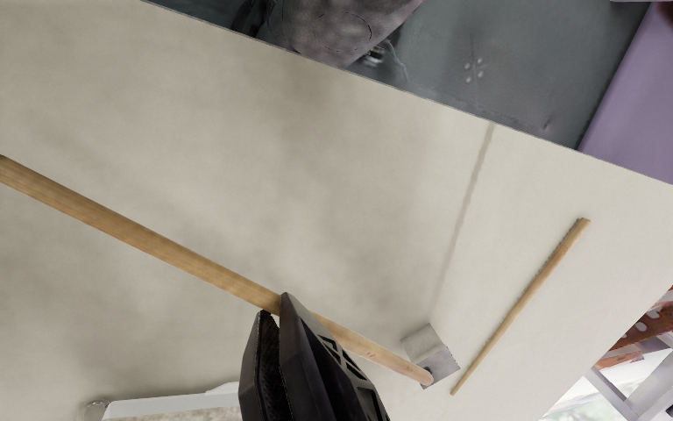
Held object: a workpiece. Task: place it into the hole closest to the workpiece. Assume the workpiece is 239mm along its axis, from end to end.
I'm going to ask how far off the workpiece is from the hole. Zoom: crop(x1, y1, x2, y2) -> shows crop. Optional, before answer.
crop(400, 320, 500, 420)
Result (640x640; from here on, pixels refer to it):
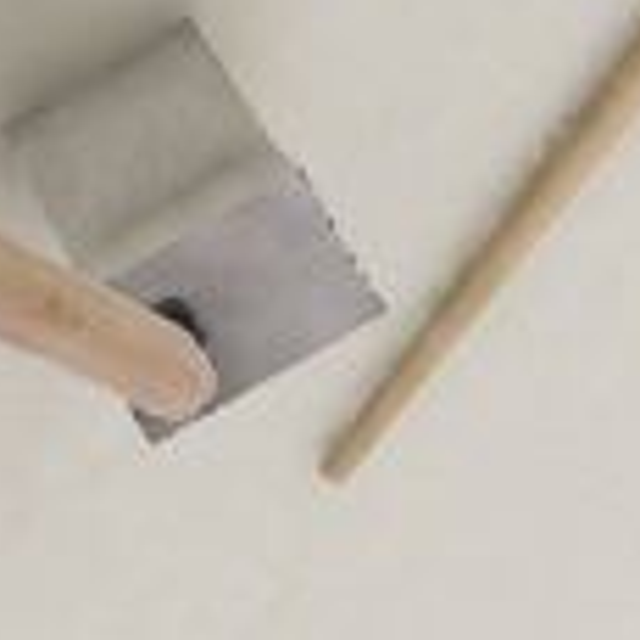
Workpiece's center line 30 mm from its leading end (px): (74, 324)
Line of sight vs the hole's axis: 8°

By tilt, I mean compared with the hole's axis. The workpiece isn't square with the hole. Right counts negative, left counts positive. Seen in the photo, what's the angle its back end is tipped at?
21°

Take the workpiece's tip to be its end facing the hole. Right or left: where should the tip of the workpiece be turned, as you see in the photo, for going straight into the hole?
left
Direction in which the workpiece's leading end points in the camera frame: [0.54, 0.52, 0.67]

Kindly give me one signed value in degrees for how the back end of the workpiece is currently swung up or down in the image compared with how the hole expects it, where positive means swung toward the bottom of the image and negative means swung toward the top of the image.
-16°

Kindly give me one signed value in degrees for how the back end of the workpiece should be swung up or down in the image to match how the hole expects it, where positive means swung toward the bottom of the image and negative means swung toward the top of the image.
+16°
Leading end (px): (182, 377)
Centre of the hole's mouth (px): (168, 344)
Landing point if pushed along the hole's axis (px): (175, 349)
